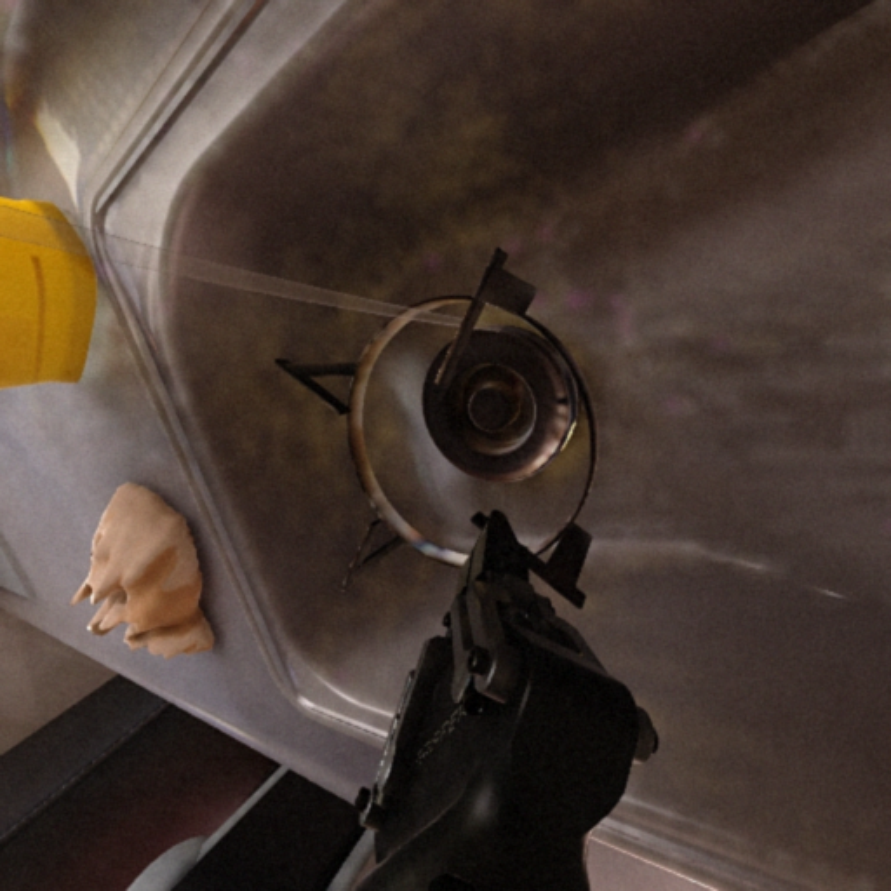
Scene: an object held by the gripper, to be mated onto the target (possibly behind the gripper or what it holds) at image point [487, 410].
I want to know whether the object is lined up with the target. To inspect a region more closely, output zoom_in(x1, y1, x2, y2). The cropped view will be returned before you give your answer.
zoom_in(310, 230, 730, 650)
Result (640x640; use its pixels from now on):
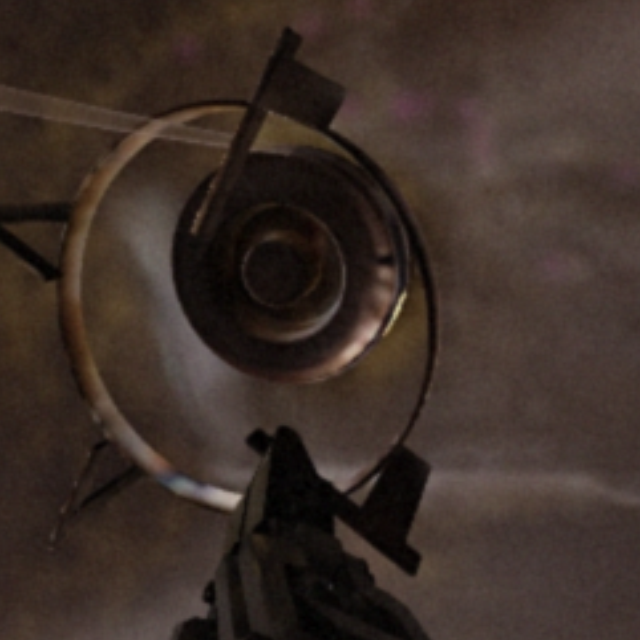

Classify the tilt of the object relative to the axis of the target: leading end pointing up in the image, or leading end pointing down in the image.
down

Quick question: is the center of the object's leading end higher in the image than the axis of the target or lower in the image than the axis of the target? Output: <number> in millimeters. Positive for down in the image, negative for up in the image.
1.1

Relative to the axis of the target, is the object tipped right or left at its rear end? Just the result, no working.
left

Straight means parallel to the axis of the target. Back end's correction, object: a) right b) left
a
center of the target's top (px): (271, 275)
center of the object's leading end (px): (226, 317)
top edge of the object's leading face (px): (238, 104)
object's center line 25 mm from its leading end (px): (198, 328)

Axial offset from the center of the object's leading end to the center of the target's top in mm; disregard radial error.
Hard to tell at this size: roughly 54 to 87 mm. A closer look would settle it.
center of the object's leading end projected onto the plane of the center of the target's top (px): (285, 278)
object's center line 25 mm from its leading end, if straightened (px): (200, 334)
